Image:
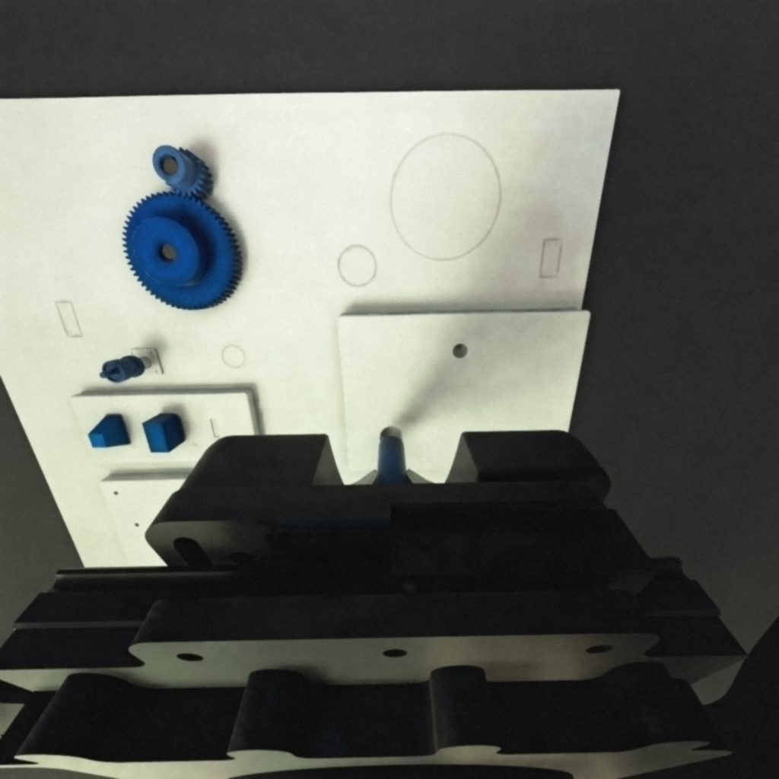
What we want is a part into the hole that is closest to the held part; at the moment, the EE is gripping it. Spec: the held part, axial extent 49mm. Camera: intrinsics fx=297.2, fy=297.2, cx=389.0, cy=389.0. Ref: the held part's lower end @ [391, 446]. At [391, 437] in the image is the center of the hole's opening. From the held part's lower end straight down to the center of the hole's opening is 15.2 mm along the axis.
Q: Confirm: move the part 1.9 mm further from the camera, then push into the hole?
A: Yes. It's already straight, so go ahead.

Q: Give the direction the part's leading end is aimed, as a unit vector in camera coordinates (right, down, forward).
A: [0.00, -0.34, 0.94]

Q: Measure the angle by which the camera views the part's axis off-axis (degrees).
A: 31°

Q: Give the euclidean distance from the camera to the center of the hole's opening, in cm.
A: 20.3 cm

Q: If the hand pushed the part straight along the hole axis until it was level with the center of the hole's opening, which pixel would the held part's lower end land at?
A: [391, 435]
